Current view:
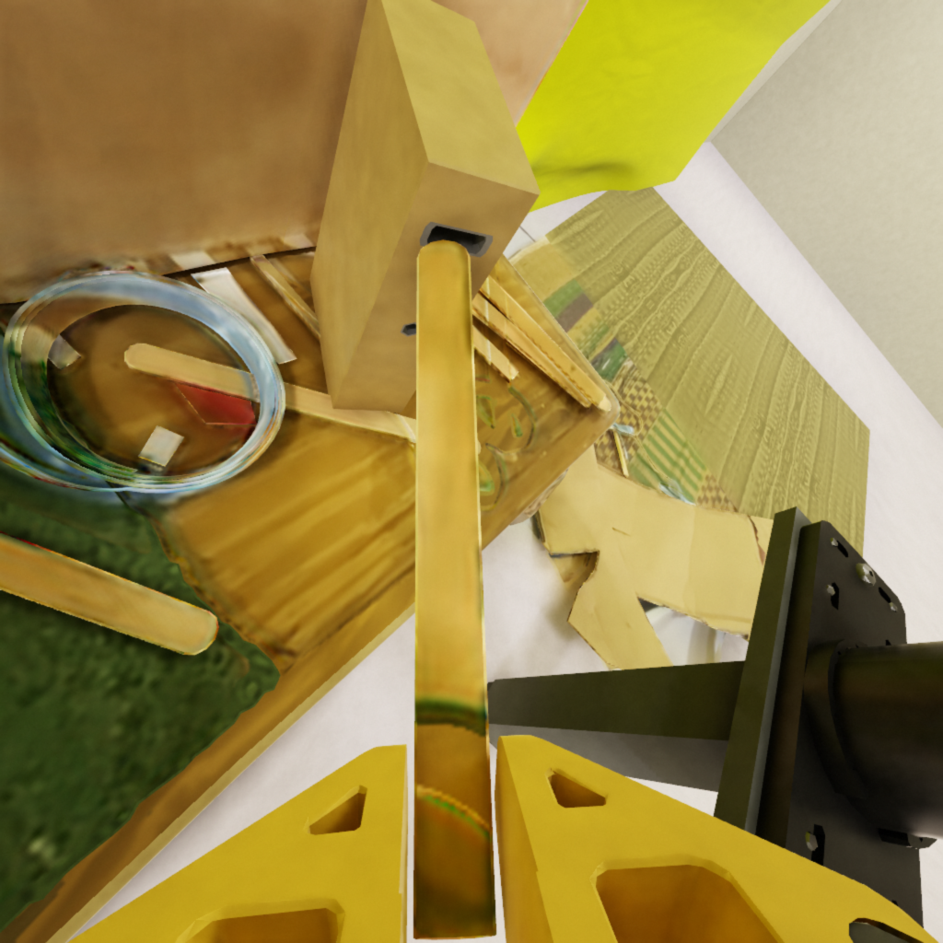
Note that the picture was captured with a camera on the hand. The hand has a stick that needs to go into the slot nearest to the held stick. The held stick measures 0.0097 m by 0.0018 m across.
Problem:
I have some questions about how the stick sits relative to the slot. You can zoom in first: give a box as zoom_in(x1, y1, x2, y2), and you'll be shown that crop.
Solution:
zoom_in(260, 90, 570, 400)
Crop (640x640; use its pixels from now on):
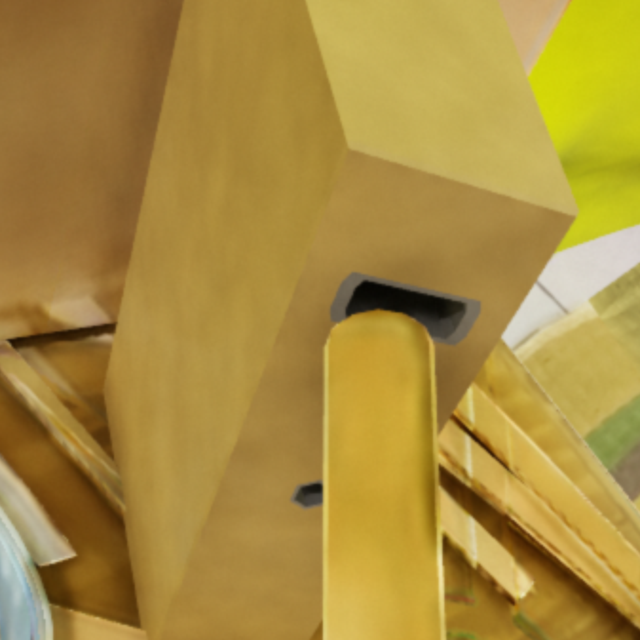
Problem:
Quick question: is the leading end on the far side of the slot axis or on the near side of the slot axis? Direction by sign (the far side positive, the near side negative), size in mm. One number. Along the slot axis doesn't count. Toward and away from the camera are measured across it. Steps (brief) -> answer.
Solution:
Leading end at [378, 313], slot at [407, 311]
Gap along the axis ≈ 8.4 mm
Pushed straight in, it lands at [359, 244]
Its miss has a component of 78.4 px to the near side
Scale that way ≈ 8.38 px/mm
Offset = 78.4 / 8.38 = 9.4 mm
Answer: -9.4
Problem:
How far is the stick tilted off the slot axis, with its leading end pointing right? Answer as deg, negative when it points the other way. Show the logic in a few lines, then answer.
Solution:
Leading end at [378, 313]
20 mm back along its center line: [382, 504]
If it were straight, that would be at [431, 497]
The difference has a component of 48.8 px left
At about 12.01 px/mm, that's 48.8 / 12.01 = 4.1 mm
Its tail end leans asin(4.1 / 20) = 12° that way, so its leading end points right
Answer: +12
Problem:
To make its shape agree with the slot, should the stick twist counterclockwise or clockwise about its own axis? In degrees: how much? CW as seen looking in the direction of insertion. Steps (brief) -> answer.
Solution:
Across its leading end, its midline runs from [339, 314] to [418, 313]
Matched to the slot, that would run from [342, 300] to [414, 326]
So it's rolled about 26° counterclockwise
Answer: 26 degrees clockwise
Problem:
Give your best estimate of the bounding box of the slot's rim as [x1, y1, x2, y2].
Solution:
[341, 278, 470, 340]
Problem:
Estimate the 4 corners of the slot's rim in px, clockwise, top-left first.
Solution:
[359, 278], [470, 304], [450, 340], [341, 318]
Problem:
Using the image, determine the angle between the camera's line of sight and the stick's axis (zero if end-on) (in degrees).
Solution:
45
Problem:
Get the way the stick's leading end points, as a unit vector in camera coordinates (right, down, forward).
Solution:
[-0.03, -0.95, 0.31]
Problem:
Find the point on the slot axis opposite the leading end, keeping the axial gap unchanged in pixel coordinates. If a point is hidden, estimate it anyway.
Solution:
[426, 375]
